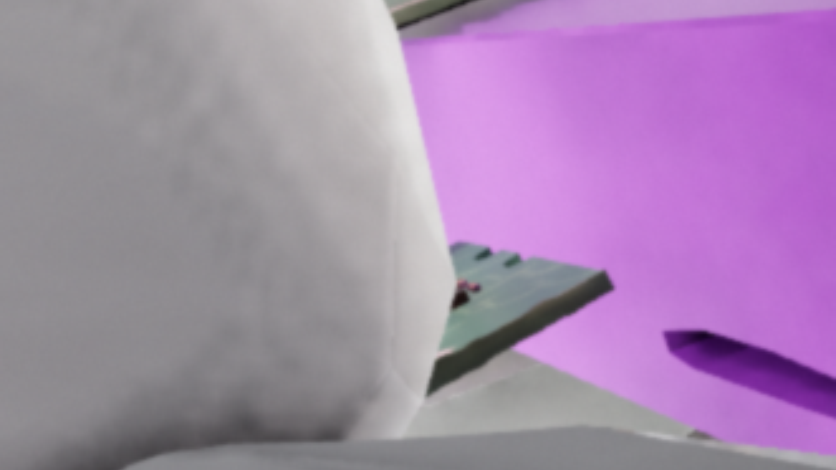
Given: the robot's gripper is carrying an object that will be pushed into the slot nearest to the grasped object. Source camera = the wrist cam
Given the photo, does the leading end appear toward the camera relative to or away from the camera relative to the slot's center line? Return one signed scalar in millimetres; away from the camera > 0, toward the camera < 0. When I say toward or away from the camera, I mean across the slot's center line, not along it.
3
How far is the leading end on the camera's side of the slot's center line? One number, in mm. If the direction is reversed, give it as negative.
-3
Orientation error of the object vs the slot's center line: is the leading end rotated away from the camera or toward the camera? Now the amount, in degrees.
0.1° toward
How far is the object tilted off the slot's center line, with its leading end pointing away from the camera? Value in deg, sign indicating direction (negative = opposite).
-0.1
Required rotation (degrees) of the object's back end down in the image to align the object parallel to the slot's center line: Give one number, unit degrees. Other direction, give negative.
-8.8
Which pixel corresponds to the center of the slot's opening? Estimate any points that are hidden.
(752, 367)
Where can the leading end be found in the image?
(528, 261)
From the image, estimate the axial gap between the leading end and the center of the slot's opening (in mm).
12
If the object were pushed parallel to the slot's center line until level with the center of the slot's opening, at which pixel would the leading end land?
(662, 210)
